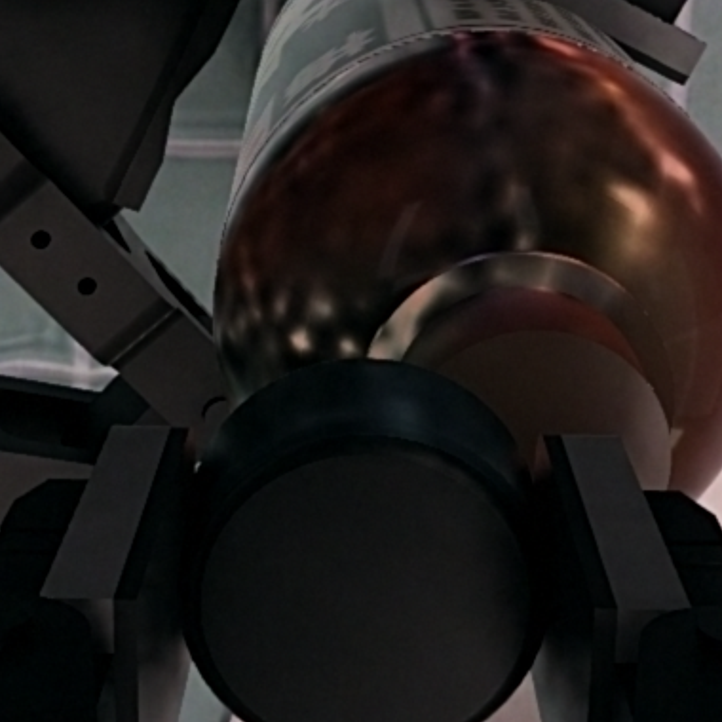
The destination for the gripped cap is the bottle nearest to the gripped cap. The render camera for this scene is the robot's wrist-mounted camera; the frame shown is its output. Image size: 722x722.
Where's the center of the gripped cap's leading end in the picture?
(362, 520)
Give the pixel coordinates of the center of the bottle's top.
(533, 462)
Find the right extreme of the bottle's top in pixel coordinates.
(671, 439)
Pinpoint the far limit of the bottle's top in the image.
(553, 588)
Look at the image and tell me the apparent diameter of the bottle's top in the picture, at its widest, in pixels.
278 px
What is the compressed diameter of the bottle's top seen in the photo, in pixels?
256 px
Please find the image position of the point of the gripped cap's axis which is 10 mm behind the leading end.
(363, 570)
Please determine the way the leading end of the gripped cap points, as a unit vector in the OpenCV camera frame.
[-0.01, -0.30, 0.96]
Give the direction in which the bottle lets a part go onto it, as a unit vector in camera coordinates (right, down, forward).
[-0.03, -0.28, 0.96]
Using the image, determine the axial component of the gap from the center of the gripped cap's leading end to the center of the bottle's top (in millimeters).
4 mm
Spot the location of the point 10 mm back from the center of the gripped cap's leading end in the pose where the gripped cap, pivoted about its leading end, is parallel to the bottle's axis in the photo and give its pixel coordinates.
(365, 568)
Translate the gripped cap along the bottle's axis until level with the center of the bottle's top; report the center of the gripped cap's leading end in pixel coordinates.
(362, 502)
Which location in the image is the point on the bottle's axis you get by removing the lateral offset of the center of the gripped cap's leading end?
(538, 479)
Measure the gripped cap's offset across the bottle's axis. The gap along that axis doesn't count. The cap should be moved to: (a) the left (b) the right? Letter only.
b
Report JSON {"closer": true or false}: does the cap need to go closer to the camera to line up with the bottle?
{"closer": true}
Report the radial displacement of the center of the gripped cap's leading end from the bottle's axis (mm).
16 mm
